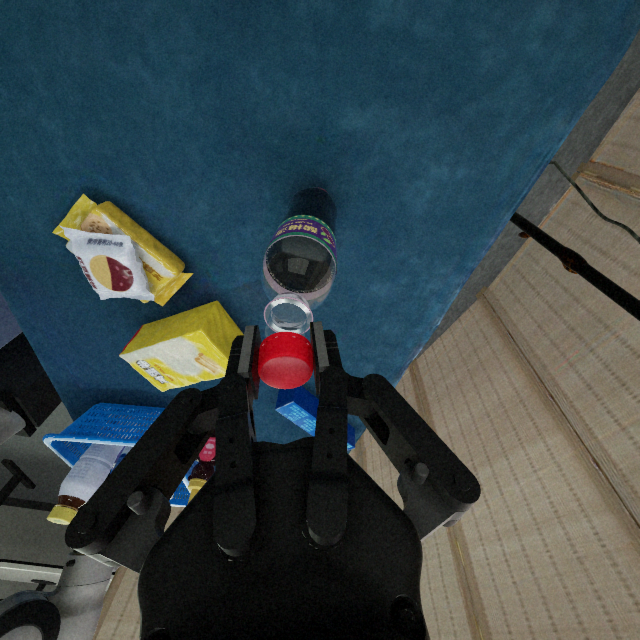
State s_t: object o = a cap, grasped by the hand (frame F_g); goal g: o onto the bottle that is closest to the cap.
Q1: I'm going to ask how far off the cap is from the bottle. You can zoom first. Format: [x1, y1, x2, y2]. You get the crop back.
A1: [240, 280, 350, 390]
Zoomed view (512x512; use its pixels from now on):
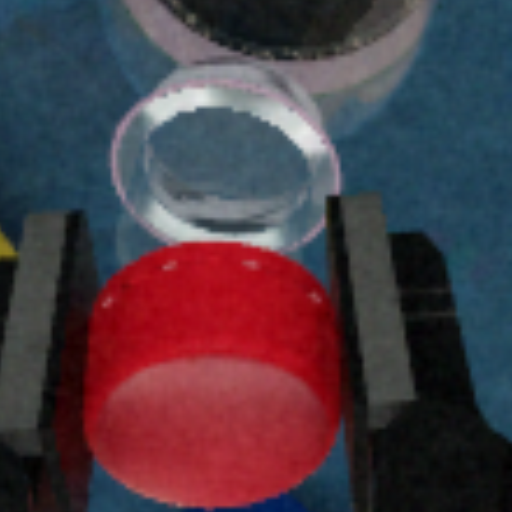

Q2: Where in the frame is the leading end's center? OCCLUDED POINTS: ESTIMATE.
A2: [214, 330]

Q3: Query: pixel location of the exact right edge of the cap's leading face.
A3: [333, 343]

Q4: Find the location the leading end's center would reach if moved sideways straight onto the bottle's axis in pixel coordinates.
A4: [190, 328]

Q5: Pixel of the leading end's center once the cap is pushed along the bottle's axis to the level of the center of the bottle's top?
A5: [229, 255]

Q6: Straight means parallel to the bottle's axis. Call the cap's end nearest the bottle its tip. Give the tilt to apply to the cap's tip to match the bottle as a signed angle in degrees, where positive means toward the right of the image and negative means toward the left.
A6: +8°

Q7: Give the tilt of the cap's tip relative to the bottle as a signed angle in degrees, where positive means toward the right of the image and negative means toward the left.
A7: -8°

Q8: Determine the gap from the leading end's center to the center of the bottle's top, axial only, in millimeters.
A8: 14.0
